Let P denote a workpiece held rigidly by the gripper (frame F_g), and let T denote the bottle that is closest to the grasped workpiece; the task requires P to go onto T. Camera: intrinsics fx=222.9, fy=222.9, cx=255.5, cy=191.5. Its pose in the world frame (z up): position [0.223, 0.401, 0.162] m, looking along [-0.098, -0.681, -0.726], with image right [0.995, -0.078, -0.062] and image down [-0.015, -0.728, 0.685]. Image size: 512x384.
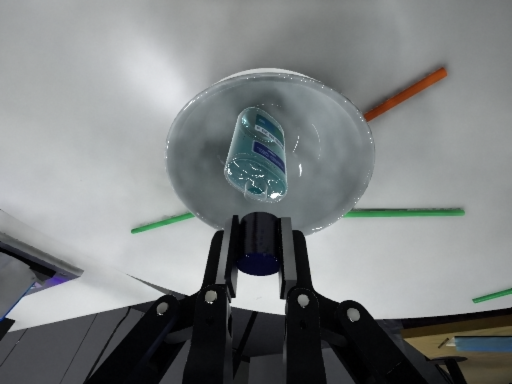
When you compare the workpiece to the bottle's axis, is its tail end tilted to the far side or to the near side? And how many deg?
Far side, 3°
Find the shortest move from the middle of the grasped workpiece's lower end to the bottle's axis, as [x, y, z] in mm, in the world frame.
[-4.5, 0.8, 0.0]
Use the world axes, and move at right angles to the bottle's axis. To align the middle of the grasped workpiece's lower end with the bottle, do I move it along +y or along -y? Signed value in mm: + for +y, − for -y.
0.8
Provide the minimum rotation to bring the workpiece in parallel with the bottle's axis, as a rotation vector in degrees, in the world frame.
[-3, -1, 0]
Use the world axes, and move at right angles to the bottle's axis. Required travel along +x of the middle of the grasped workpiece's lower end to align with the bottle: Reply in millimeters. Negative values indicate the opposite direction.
-4.5
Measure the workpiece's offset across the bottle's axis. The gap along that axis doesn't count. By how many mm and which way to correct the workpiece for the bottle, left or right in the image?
4.6 mm left
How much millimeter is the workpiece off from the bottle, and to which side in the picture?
4.6 mm to the right
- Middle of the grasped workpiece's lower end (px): (260, 223)
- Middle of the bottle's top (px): (256, 186)
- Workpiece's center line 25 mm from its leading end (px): (259, 263)
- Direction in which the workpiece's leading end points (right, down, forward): [0.04, -0.72, 0.69]
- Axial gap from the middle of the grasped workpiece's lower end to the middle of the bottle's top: 32.2 mm
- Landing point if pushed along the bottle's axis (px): (262, 187)
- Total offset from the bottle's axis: 4.6 mm
